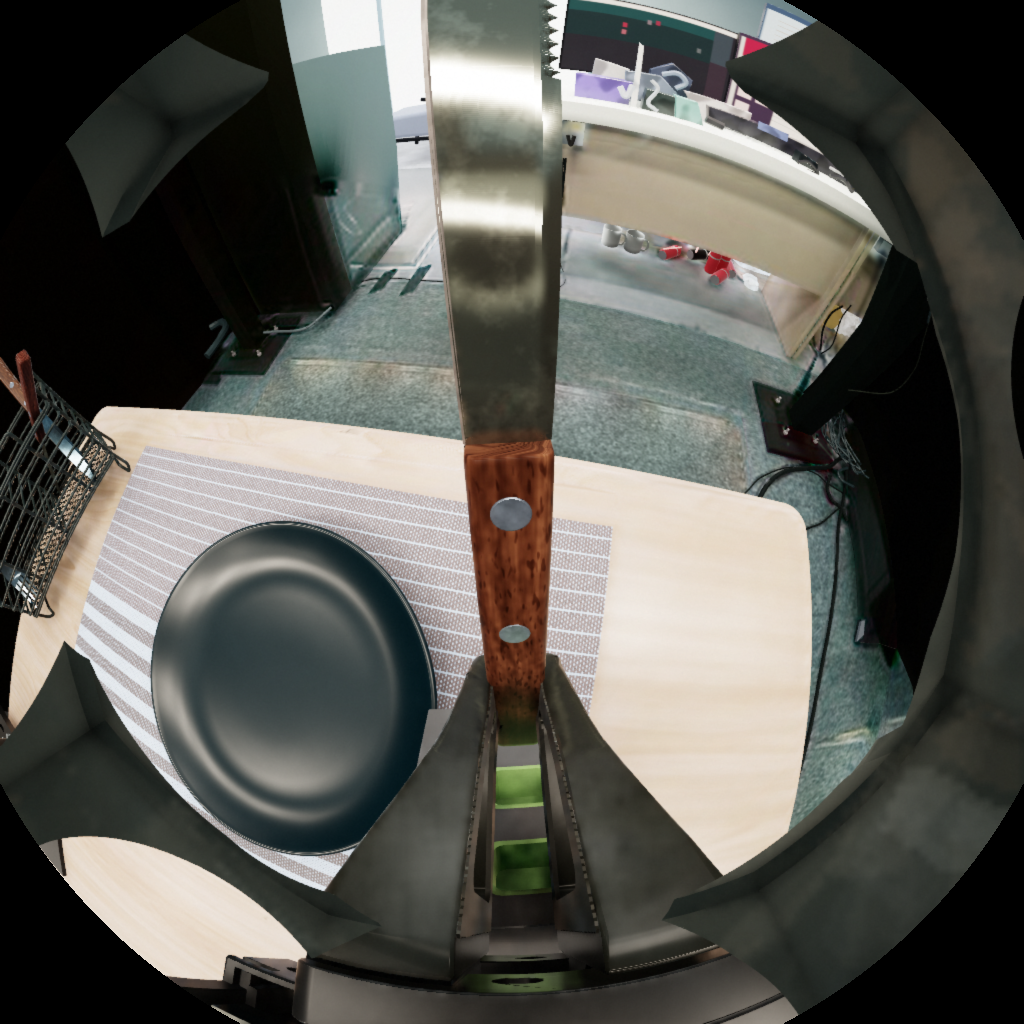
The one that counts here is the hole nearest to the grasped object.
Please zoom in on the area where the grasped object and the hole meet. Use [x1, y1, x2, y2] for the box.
[390, 570, 690, 870]
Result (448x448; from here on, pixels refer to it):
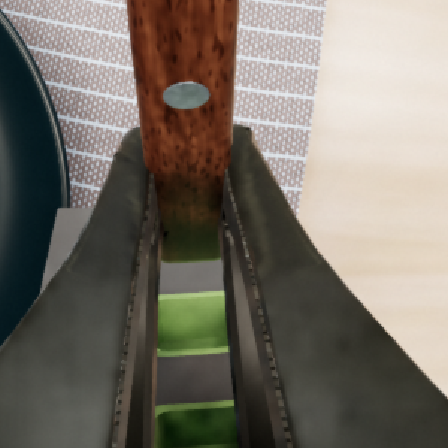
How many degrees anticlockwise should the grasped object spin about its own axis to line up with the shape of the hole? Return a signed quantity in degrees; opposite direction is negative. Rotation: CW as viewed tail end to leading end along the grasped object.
1
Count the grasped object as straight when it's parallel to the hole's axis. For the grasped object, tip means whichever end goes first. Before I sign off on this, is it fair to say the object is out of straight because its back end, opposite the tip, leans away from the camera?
No
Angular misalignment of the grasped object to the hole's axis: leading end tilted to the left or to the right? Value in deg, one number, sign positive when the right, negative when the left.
0
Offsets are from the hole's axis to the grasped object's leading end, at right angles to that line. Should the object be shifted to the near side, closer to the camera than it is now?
Yes
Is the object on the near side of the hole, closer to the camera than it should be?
No
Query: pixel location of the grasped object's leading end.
(190, 242)
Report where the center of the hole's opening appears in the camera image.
(194, 322)
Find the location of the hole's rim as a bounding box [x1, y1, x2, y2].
[150, 294, 242, 351]
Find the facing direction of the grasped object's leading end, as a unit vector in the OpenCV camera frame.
[0.02, 0.80, 0.60]
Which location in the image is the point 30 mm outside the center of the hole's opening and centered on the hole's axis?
(190, 231)
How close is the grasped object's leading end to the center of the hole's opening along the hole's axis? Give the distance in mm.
25.3 mm
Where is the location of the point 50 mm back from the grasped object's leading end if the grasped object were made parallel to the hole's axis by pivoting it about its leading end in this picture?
(180, 28)
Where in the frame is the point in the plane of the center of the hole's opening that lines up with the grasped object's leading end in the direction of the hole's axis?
(193, 317)
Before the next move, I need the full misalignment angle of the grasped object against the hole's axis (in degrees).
27 deg
